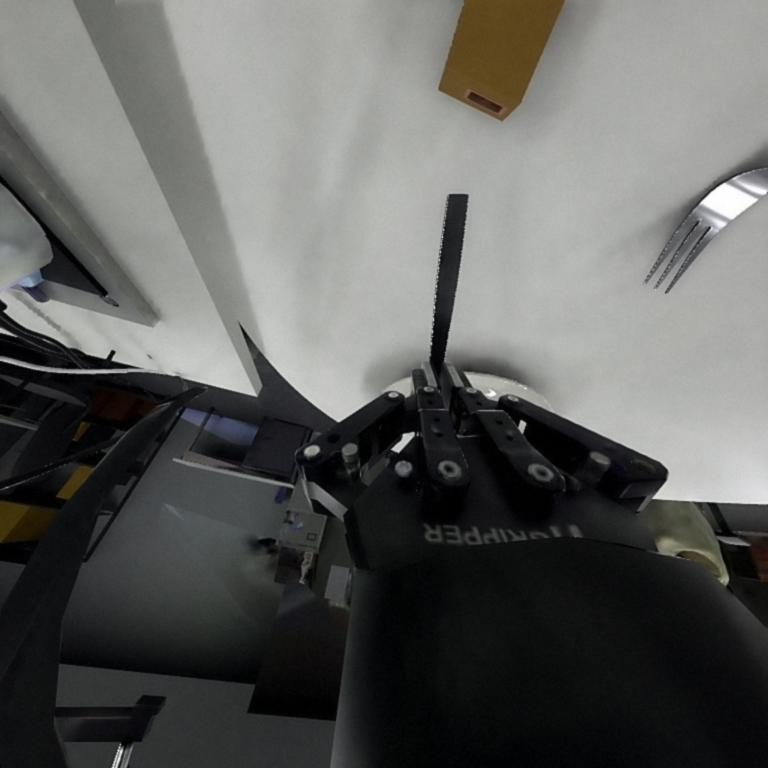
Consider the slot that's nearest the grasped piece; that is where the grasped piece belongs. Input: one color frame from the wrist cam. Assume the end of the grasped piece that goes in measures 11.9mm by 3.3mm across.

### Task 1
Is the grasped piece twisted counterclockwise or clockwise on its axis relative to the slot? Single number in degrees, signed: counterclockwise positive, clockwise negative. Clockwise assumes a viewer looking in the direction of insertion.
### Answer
0

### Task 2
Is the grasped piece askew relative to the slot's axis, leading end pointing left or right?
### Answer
Left

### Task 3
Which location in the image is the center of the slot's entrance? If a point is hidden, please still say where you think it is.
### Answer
(484, 102)

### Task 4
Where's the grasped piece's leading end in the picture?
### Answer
(458, 194)

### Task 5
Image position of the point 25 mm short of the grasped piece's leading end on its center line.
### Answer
(450, 252)

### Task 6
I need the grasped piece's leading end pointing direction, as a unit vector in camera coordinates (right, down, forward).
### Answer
[0.01, -0.88, -0.48]

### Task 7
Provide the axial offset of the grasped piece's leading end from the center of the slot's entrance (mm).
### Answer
31.2

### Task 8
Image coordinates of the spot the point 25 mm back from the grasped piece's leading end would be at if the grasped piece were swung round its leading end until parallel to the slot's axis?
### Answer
(436, 249)

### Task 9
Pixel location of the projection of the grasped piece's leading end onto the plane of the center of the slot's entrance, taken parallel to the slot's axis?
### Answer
(492, 105)
